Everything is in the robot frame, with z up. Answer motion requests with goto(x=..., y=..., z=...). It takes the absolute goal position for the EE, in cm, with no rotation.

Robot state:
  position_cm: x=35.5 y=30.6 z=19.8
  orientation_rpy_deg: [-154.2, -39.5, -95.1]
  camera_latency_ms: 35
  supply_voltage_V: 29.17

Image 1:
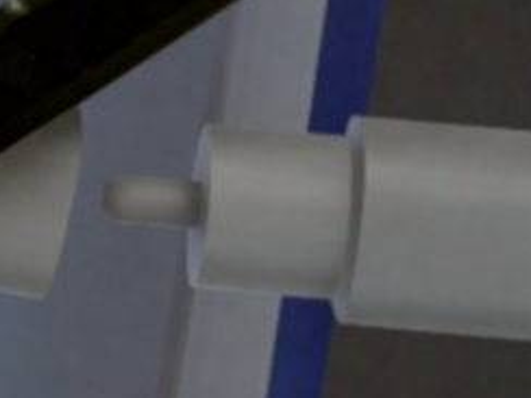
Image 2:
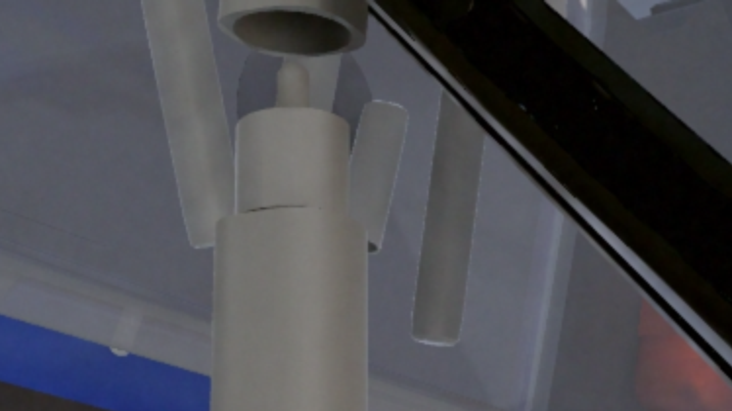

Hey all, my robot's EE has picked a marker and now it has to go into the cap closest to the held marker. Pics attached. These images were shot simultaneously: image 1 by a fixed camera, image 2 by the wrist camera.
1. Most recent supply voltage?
29.17 V
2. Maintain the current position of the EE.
goto(x=35.5, y=30.6, z=19.8)
